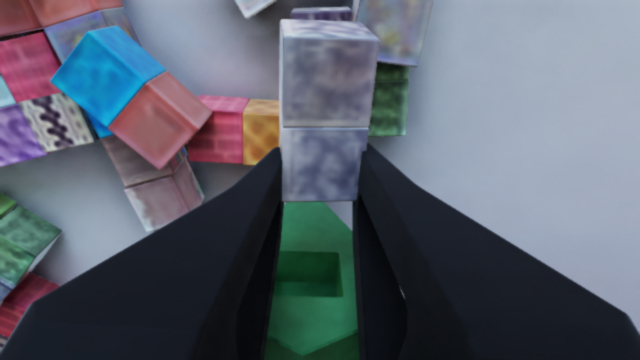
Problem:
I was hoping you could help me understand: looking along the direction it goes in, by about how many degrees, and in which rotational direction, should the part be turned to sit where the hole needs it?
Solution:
6° clockwise

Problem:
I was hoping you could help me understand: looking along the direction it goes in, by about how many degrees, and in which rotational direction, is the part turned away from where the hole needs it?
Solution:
6° counterclockwise

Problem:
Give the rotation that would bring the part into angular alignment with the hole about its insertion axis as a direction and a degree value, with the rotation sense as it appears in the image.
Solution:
clockwise 6 deg

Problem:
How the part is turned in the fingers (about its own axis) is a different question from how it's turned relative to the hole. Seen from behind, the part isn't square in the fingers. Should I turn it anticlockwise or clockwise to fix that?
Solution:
clockwise

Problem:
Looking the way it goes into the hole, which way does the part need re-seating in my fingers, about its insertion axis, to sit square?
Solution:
Clockwise

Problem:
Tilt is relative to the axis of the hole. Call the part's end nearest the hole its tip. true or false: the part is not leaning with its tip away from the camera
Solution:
false

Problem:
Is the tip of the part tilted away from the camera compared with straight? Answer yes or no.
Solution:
yes

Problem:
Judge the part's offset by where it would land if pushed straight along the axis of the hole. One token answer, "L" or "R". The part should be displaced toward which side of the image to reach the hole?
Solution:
L

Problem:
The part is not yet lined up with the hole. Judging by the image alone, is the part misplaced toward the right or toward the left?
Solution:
Toward the right

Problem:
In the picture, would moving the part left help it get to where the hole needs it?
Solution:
Yes
